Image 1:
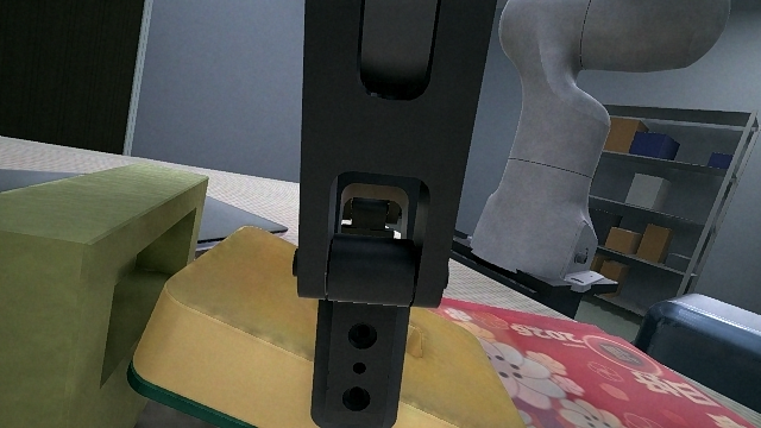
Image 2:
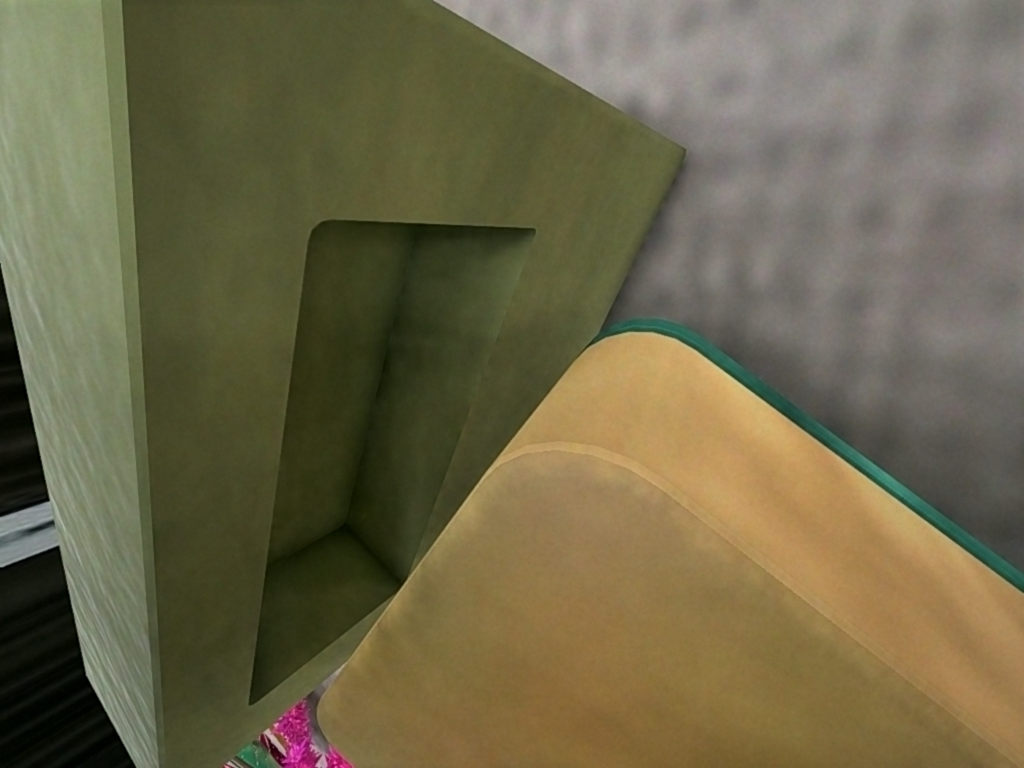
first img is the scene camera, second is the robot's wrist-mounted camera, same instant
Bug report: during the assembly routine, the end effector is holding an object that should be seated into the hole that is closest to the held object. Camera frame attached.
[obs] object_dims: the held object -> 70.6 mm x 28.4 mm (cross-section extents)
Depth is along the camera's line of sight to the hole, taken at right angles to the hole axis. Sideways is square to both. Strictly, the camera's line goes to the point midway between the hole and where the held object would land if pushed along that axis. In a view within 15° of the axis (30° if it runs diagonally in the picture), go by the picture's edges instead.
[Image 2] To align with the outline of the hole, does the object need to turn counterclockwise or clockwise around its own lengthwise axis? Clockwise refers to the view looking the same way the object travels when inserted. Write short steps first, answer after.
Across its leading end, its midline runs from [368, 631] to [491, 472]
Matched to the hole, that would run from [370, 628] to [489, 475]
So it's rolled about 3° counterclockwise
Answer: Clockwise

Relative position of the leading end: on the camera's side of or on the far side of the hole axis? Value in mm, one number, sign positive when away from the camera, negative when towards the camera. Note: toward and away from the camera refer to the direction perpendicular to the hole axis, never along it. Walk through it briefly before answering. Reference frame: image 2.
Image 2: leading end at [442, 536], hole at [379, 490]
Image 1: leading end at [196, 281], hole at [161, 273]
Let g be the gap along the axis, d the offset away from image 2's camera, and s the offset downward in image 2
s ≈ -1.1 mm
In image 2 it looks 9.7 mm out along the axis: 0.9 g + 0.44 d = 9.7
In image 1 it looks 0.7 mm across the axis (down is positive): 0.88 d - 0.48 s = 0.7
Solving: g = 10.7 mm, d = 0.2 mm
Answer: 0.2

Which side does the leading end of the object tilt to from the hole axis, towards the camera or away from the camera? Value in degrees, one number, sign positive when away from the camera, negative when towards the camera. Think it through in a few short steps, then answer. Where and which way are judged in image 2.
If it were straight, the object would be seen about 73° from end-on
It's seen about 89° from end-on
Its back end leans 89 - 73 = 16° away from the camera, so its leading end points towards the camera
Answer: -16

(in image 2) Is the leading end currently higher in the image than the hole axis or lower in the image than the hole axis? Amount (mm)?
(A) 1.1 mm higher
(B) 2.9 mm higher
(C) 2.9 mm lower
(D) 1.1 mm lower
A
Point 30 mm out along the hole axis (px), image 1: [257, 287]
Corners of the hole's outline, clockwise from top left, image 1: [116, 270], [197, 206], [184, 275], [98, 390]
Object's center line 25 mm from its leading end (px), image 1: [266, 312]
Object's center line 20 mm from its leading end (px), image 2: [569, 639]
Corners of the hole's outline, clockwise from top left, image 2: [310, 218], [537, 228], [404, 586], [247, 709]
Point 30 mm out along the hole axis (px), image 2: [558, 660]
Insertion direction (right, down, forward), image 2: [-0.76, -0.54, 0.37]
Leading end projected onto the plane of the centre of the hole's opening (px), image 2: [386, 484]
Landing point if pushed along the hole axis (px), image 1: [161, 276]

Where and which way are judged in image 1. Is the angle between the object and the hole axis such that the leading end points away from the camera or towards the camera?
Away
